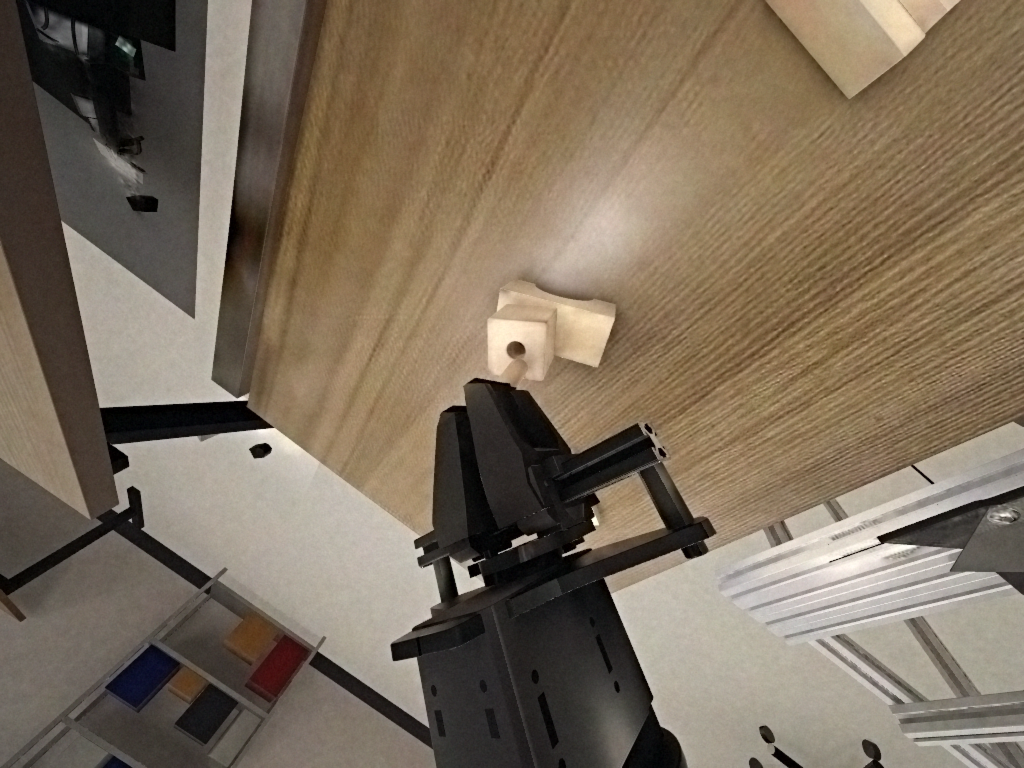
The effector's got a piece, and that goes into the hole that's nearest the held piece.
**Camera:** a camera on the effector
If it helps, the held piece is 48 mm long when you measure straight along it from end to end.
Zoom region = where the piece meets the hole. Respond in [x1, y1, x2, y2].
[470, 320, 570, 420]
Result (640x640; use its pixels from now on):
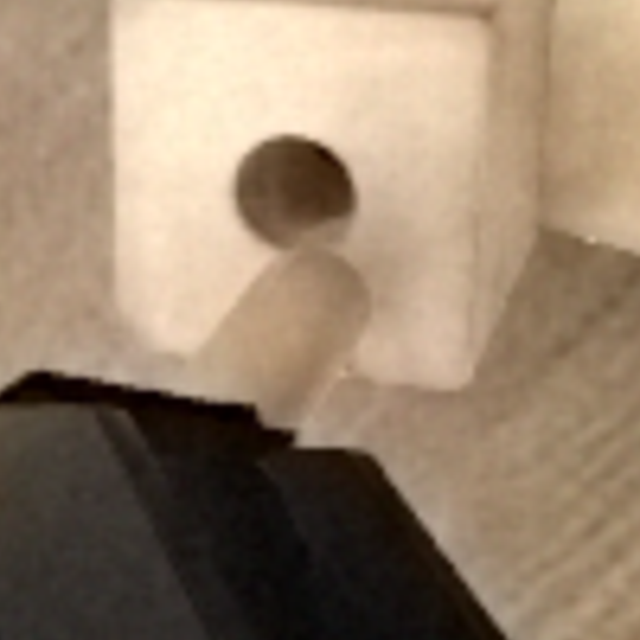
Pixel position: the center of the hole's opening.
(294, 197)
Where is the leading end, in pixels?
(314, 301)
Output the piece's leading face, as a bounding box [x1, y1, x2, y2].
[256, 244, 373, 356]
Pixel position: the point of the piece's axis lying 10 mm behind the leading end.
(275, 354)
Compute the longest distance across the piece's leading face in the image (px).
122 px
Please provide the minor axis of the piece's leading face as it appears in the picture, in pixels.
107 px
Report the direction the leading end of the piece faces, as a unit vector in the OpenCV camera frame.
[0.29, -0.43, 0.85]
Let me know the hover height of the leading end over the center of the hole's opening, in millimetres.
2.2 mm
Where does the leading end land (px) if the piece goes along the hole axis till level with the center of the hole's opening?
(321, 289)
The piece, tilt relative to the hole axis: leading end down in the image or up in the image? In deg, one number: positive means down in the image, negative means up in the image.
1
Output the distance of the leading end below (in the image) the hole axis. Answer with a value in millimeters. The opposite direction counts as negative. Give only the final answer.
7.4
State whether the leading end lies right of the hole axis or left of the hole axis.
right
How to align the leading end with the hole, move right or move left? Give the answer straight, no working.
left
